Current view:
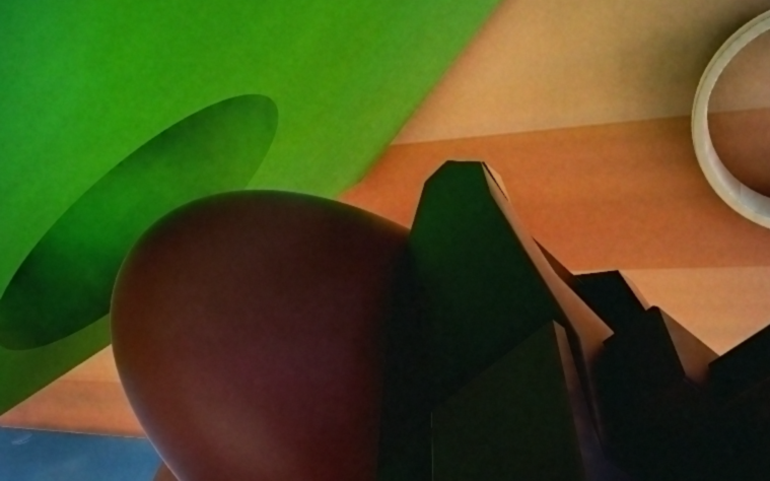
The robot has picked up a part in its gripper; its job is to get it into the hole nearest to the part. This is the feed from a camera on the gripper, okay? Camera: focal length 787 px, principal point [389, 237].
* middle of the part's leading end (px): [134, 243]
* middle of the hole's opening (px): [150, 225]
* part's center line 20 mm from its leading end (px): [287, 347]
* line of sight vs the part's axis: 87.3°
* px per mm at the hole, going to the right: 8.7
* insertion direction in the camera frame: [-0.71, -0.70, 0.09]
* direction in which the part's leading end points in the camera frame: [-0.79, -0.58, -0.20]
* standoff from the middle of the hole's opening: 0.0031 m
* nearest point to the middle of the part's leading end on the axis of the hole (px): [168, 243]
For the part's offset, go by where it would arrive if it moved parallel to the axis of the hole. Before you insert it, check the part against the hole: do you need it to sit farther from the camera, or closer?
Farther
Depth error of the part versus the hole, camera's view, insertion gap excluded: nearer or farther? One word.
nearer
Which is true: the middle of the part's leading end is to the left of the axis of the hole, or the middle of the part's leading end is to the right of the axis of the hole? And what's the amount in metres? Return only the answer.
0.0026 m left
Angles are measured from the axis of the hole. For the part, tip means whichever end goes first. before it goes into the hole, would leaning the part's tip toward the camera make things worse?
yes
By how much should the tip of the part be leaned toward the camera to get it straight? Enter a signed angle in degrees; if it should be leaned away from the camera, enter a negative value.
-14.7°
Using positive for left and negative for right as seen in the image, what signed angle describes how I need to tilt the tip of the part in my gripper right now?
-11.4°
